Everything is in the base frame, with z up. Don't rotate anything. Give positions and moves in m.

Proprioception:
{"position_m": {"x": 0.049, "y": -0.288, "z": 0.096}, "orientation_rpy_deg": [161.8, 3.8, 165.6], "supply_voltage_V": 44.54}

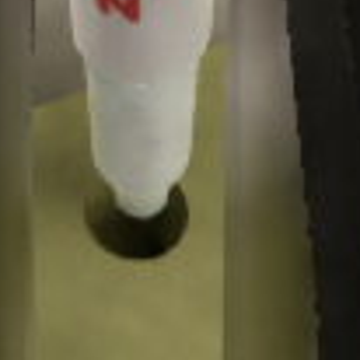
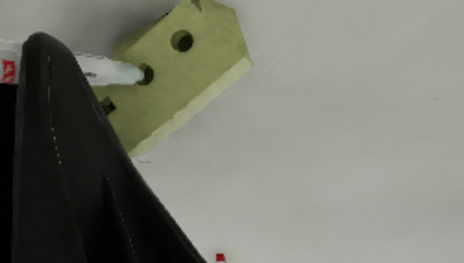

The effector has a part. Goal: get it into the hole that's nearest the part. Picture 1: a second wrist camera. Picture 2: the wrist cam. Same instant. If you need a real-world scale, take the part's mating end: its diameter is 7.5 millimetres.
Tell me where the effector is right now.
{"x": 0.049, "y": -0.288, "z": 0.096}
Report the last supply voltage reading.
44.54 V
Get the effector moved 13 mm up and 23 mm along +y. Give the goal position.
{"x": 0.049, "y": -0.265, "z": 0.109}
